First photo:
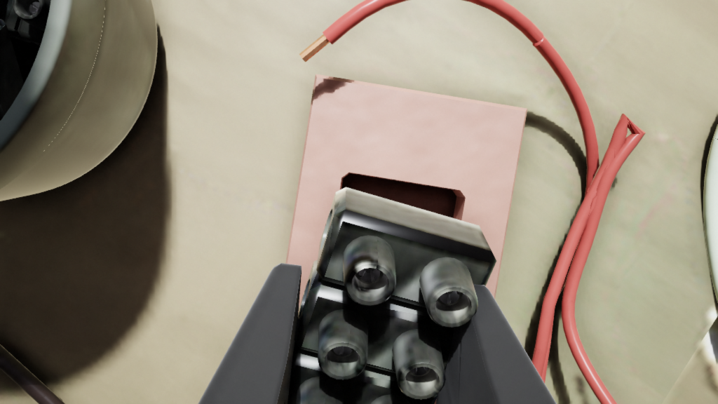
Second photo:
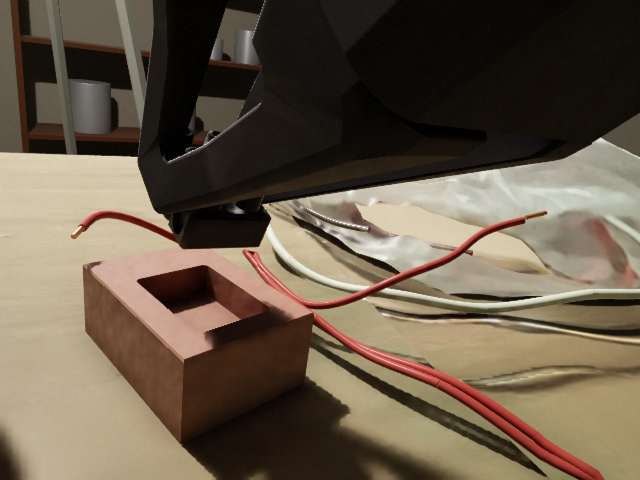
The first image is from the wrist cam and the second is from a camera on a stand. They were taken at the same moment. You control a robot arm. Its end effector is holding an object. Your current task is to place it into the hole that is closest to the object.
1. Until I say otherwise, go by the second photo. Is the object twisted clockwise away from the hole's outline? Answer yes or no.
Yes
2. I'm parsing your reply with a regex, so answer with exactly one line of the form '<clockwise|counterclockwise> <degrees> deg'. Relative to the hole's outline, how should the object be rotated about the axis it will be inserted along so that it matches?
counterclockwise 8.0 deg
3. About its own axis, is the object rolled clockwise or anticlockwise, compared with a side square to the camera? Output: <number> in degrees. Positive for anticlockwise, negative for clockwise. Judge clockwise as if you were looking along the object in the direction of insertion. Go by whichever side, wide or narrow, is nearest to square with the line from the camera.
30.5
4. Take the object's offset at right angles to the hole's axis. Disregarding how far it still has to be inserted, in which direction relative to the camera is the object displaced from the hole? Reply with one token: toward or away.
toward
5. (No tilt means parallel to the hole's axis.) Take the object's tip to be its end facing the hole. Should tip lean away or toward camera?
toward
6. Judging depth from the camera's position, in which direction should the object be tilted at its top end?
Away from the camera's position
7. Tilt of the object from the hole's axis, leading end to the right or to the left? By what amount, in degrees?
13.1° left
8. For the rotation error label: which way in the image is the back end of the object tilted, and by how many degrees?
Right, 13.1°
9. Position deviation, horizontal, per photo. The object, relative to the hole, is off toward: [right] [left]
Left
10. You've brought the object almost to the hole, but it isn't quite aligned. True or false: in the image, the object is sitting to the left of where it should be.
True
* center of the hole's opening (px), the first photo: (390, 270)
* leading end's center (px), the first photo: (377, 300)
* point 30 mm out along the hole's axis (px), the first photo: (401, 302)
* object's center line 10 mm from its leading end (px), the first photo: (380, 339)
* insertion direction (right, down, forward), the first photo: [0.00, -0.03, 1.00]
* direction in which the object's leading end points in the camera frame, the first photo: [-0.01, -0.36, 0.93]
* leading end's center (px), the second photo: (198, 211)
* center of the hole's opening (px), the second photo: (202, 294)
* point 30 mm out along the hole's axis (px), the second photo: (207, 189)
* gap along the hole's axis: 25 mm
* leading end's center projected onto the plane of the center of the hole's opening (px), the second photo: (194, 298)
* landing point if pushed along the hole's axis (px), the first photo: (373, 274)
